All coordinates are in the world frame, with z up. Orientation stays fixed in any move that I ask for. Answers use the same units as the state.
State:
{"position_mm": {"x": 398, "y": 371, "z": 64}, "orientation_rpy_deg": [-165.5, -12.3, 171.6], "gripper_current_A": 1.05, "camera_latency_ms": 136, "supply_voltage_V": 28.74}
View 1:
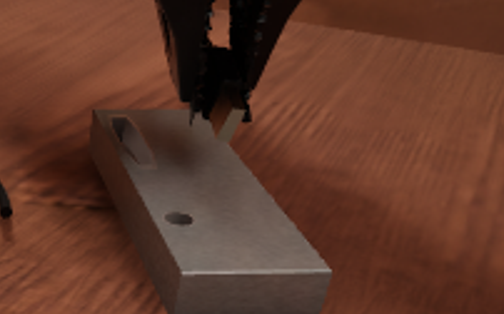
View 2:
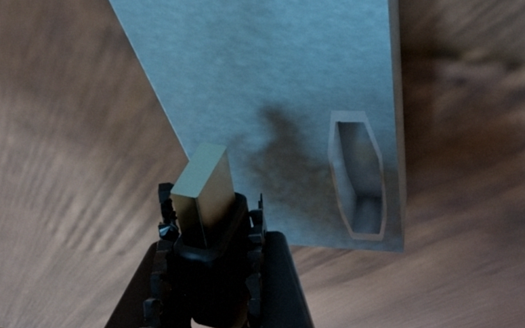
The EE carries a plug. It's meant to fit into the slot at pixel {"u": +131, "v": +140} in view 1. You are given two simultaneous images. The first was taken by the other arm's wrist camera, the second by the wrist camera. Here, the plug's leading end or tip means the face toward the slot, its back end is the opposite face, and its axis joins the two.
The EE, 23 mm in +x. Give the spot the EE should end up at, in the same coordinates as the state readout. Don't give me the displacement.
{"x": 421, "y": 371, "z": 64}
